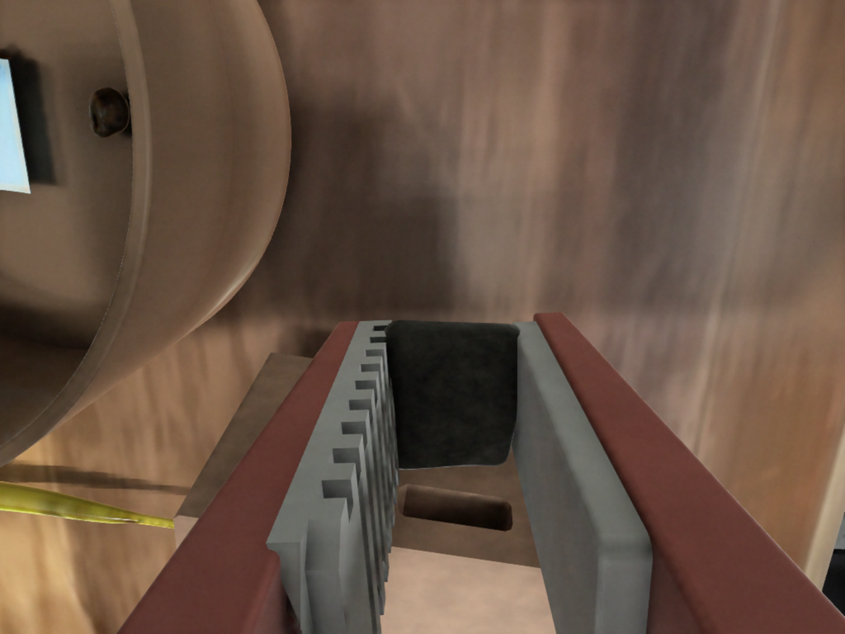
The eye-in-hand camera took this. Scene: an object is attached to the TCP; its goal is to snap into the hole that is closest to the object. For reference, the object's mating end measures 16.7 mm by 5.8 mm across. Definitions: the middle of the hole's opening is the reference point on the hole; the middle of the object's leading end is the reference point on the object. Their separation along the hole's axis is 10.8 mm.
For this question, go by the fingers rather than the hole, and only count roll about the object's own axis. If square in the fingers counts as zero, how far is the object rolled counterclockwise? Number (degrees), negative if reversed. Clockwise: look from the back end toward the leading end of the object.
1

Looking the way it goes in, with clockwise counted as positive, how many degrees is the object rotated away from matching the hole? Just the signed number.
-4

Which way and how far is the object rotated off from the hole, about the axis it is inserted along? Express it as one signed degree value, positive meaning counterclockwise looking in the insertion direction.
+4°

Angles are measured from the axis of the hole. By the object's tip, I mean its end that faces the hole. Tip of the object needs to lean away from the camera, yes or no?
No

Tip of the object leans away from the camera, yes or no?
Yes

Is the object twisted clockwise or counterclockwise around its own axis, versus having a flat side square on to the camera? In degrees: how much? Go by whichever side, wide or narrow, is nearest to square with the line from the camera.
counterclockwise, 5°

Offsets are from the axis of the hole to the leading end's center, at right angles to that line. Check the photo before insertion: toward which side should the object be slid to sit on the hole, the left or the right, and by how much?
The right, 2.1 mm

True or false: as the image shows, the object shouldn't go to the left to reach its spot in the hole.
True

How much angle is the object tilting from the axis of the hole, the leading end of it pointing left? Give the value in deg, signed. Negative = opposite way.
-6

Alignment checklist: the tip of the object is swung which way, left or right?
right

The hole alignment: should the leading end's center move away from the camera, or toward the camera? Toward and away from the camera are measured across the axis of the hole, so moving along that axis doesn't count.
away

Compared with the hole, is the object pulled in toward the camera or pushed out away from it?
Pulled in
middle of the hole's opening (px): (454, 506)
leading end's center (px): (449, 461)
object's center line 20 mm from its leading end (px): (456, 337)
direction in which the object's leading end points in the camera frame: [-0.02, 0.86, 0.51]
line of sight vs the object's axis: 45°
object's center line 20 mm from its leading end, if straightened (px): (475, 334)
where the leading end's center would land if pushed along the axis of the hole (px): (437, 517)
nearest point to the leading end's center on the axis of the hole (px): (467, 451)
